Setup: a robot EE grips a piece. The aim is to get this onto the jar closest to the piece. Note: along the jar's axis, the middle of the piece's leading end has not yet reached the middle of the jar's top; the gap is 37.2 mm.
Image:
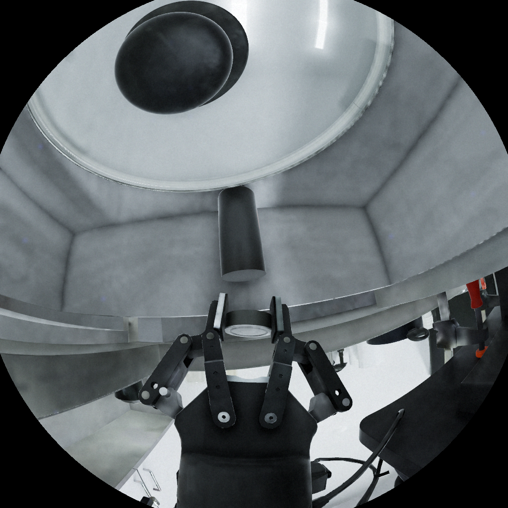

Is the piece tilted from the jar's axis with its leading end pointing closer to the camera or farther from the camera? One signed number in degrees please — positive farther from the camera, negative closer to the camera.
+16
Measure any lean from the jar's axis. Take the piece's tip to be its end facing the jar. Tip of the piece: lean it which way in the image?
Left
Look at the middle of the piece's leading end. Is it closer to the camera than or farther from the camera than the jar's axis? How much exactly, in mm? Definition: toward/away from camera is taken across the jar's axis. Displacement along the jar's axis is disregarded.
Hard to tell from this view: probably between 2.0 mm closer and 13.0 mm farther. I'd look again from closer, or from another side.
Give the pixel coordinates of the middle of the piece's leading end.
(249, 317)
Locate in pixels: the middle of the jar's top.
(243, 276)
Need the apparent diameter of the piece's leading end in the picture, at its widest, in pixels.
48 px
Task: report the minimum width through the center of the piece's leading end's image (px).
14 px
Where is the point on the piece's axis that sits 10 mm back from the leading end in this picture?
(248, 328)
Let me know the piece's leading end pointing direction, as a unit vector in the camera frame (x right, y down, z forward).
[0.02, -0.80, 0.61]
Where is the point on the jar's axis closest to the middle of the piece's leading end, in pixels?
(248, 317)
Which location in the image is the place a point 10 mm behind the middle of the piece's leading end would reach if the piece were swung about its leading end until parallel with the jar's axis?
(250, 329)
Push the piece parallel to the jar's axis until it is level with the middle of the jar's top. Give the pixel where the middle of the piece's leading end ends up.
(244, 276)
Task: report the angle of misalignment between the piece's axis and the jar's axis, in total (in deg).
18 degrees
